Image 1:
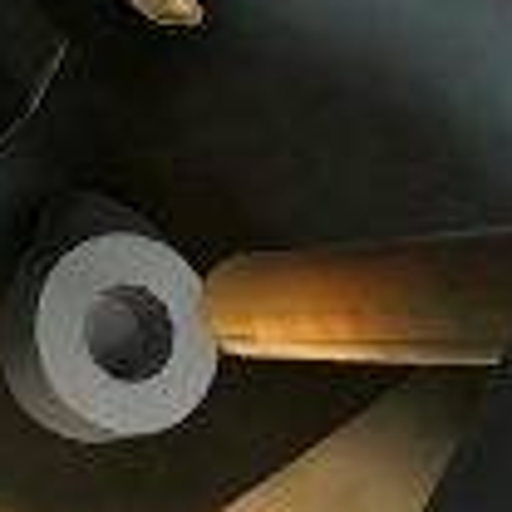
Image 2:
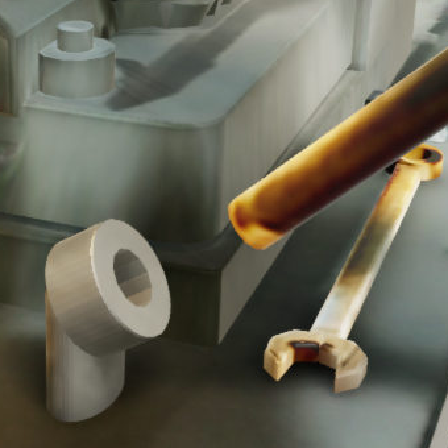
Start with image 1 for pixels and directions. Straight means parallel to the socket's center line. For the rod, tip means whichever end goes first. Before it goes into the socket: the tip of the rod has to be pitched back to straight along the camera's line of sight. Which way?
Toward the lens
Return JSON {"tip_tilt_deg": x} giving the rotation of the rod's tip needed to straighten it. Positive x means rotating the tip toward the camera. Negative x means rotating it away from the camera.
{"tip_tilt_deg": 8.0}
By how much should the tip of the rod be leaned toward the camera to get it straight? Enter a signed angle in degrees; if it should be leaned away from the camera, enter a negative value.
8.0°
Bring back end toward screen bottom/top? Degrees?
Toward screen top, 5.8°
